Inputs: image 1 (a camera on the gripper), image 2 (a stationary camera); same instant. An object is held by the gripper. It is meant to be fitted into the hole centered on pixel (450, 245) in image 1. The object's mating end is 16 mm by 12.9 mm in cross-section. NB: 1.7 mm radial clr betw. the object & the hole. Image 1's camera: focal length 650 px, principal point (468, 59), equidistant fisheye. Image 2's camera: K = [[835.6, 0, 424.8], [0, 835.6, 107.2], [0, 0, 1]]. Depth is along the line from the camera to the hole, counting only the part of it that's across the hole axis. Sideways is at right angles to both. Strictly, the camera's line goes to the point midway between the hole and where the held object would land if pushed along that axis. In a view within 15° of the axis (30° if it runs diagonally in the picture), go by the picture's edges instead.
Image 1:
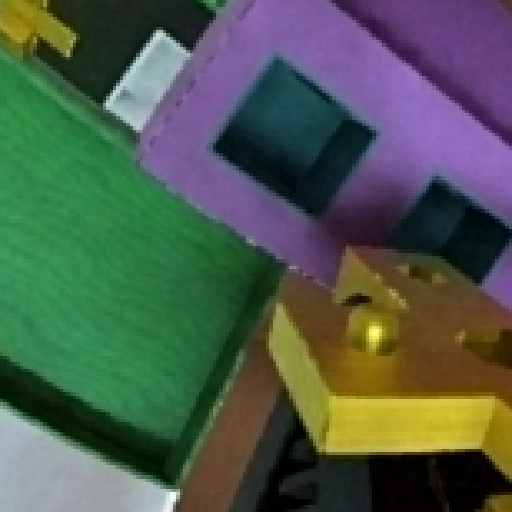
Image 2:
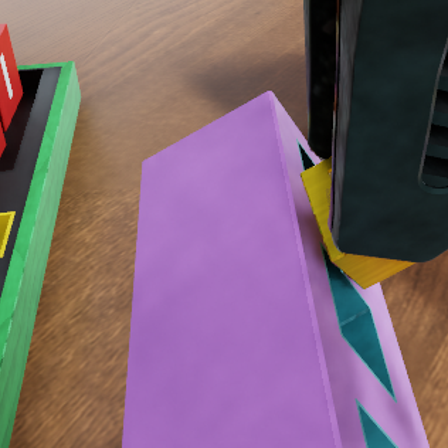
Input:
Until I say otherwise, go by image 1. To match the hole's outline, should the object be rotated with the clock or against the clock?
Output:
with
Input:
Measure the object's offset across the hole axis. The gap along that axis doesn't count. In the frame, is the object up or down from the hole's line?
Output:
It's down from the line in the frame.
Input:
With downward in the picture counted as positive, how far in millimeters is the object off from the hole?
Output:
+12 mm
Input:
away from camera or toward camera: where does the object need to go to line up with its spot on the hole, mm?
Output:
away from camera, 5 mm
